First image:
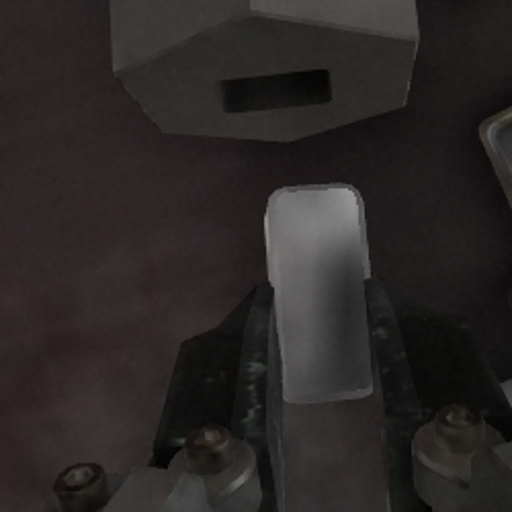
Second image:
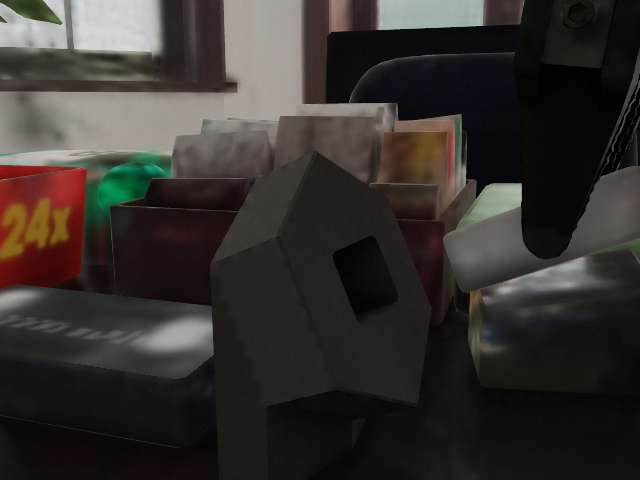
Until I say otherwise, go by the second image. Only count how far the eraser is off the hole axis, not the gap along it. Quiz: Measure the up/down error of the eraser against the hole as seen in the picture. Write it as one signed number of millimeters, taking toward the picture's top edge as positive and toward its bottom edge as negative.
-3.6 mm

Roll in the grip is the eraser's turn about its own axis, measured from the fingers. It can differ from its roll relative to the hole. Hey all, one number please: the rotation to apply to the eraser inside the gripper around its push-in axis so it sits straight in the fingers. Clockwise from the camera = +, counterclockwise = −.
-7.7°

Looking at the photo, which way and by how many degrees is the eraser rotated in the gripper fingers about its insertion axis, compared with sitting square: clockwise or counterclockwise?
clockwise, 7.7°

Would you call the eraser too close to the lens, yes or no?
No

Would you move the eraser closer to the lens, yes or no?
Yes

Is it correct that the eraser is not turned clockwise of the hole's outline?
No

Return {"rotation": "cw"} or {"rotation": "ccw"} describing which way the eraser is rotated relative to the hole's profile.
{"rotation": "cw"}
